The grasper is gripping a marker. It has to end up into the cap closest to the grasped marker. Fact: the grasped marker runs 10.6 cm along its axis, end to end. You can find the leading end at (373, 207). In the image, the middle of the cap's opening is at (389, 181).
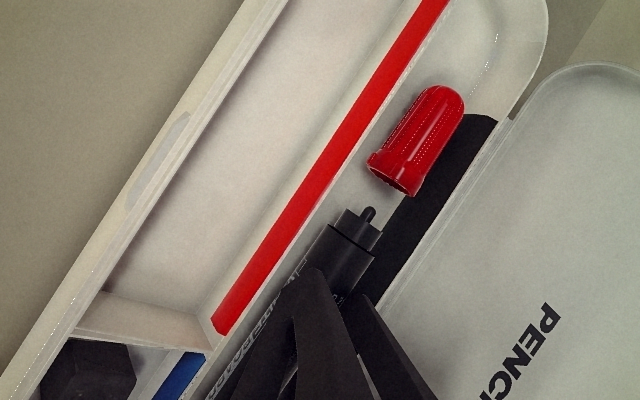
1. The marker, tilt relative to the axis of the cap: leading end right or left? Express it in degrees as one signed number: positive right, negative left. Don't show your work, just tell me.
0

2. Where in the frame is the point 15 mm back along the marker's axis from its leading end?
(346, 246)

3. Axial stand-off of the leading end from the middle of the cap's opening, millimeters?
9.7 mm

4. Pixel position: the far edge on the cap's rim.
(387, 183)

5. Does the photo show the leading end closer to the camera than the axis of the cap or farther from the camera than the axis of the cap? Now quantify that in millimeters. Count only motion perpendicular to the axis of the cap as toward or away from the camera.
Can't tell exactly from this view: probably between 11.0 mm closer and 0.0 mm. I'd look again from closer, or from another side.

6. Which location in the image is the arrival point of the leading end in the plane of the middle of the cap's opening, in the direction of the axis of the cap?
(390, 181)

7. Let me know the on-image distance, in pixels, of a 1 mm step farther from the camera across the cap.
0.4

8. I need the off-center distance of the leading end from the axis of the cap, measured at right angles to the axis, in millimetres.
1.9
